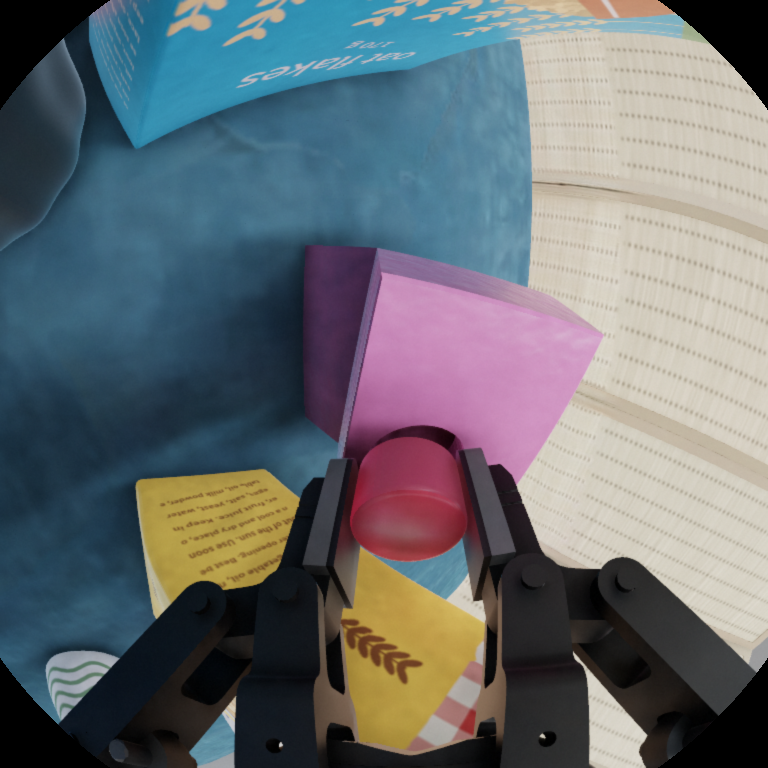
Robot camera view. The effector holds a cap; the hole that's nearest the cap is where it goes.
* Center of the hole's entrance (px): (416,463)
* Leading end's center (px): (408,478)
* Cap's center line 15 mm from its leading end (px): (408,515)
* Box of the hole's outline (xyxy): [365, 425, 465, 494]
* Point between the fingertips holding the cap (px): (408,492)
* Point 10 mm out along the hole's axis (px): (420,488)
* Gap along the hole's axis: 5.5 mm
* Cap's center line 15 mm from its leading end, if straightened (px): (414,520)

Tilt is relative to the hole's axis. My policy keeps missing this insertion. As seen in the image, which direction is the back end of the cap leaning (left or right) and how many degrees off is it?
Left, 4 degrees

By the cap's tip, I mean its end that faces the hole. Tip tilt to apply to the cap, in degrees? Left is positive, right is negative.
+4°

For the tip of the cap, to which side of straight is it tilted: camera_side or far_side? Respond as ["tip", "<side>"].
["tip", "far_side"]

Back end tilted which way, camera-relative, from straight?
Toward the camera.
